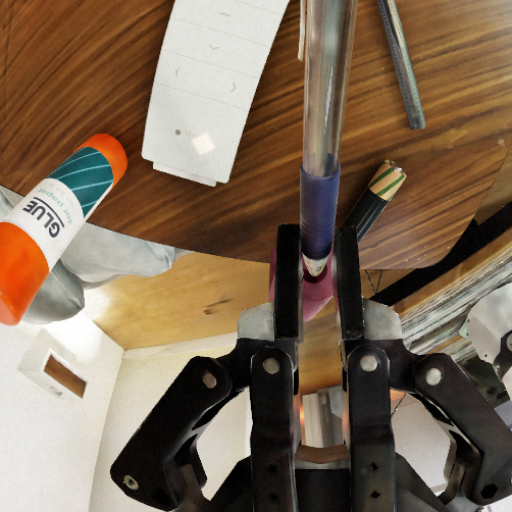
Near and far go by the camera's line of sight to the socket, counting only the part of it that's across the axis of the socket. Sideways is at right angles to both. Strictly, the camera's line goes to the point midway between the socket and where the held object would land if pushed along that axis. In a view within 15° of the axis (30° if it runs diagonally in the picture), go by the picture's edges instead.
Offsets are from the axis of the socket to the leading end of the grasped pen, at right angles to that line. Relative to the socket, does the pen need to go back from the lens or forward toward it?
Back from the lens, 3.0 mm.

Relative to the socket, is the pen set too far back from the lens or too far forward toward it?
Too far forward toward the lens, 3.0 mm.

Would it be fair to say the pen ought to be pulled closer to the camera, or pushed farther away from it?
pushed

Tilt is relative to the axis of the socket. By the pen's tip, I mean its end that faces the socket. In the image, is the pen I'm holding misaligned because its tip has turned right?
Yes

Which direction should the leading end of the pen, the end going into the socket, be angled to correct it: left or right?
left

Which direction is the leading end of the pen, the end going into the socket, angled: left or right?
right
